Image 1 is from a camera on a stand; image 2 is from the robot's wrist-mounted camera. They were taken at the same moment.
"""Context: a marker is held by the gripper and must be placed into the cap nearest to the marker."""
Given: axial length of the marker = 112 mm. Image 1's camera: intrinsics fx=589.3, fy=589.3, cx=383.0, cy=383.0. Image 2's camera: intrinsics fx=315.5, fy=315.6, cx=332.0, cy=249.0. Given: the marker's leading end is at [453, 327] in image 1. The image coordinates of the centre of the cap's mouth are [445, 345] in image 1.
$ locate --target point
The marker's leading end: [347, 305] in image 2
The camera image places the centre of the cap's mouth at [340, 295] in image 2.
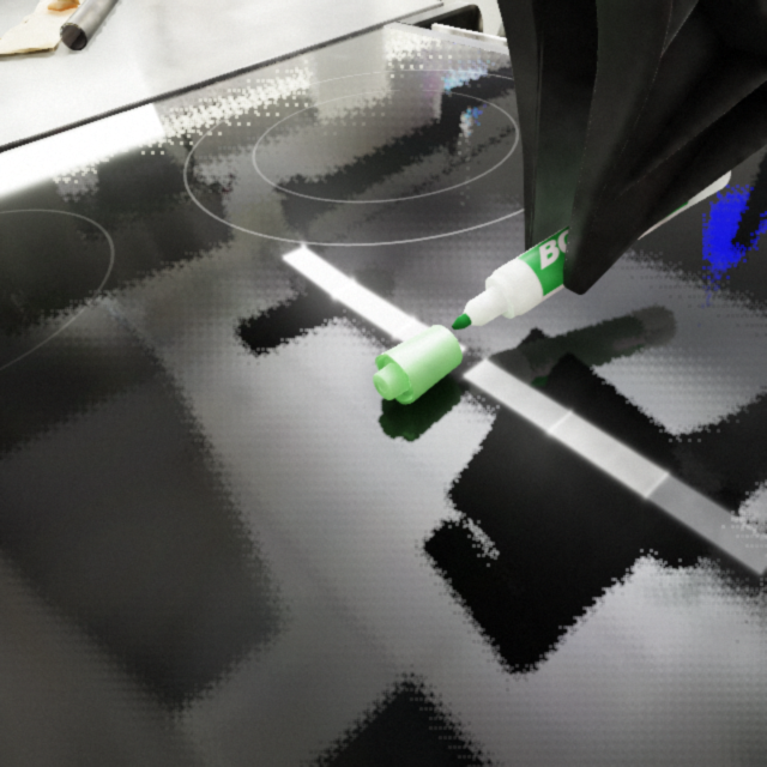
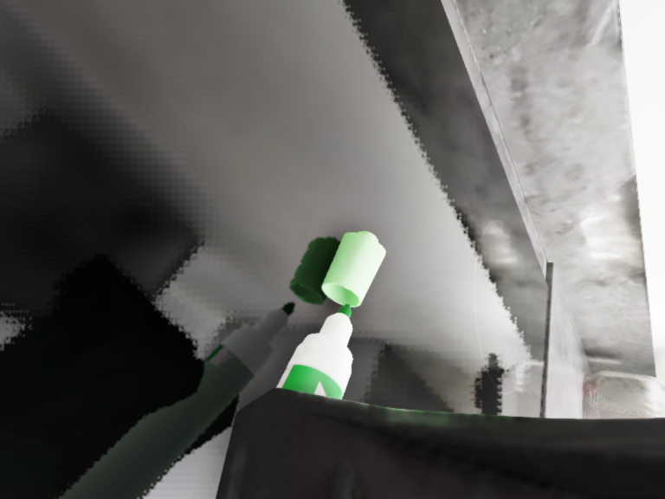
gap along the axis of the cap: 4 mm
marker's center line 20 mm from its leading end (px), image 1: [501, 297]
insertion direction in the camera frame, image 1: [-0.76, 0.50, -0.41]
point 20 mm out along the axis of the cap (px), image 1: [486, 318]
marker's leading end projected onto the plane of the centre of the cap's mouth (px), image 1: [444, 333]
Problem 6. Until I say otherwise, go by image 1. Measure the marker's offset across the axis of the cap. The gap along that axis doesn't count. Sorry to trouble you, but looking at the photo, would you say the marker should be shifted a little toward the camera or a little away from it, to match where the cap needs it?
away
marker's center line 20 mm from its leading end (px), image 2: [326, 353]
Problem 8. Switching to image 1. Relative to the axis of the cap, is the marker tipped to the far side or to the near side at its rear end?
near side
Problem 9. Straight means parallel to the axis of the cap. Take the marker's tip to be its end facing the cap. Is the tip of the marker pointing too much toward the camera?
No
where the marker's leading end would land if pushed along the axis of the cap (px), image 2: [352, 295]
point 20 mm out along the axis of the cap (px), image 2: [317, 345]
